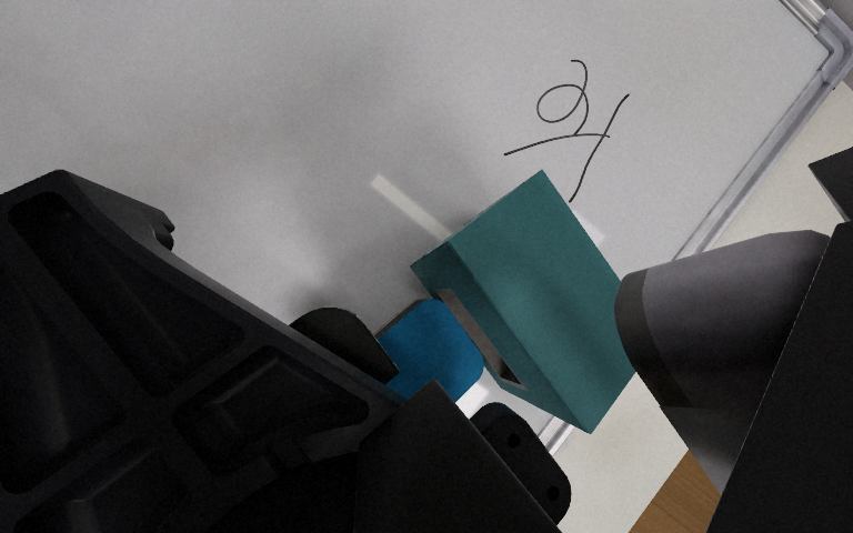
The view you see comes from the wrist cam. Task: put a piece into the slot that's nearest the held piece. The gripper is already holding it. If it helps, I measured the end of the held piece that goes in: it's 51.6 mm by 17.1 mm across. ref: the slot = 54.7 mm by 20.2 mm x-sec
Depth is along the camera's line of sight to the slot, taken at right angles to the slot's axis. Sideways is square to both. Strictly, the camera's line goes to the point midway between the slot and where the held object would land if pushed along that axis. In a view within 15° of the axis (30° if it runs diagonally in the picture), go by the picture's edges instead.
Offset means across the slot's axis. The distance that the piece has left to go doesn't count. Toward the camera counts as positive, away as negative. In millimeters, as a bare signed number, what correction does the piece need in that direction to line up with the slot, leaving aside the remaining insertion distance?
14.5
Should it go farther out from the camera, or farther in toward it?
Farther in toward the camera, 14.5 mm.
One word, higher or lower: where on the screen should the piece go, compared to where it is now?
lower
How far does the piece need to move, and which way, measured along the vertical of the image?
10.3 mm toward the bottom
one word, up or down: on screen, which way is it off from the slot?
up
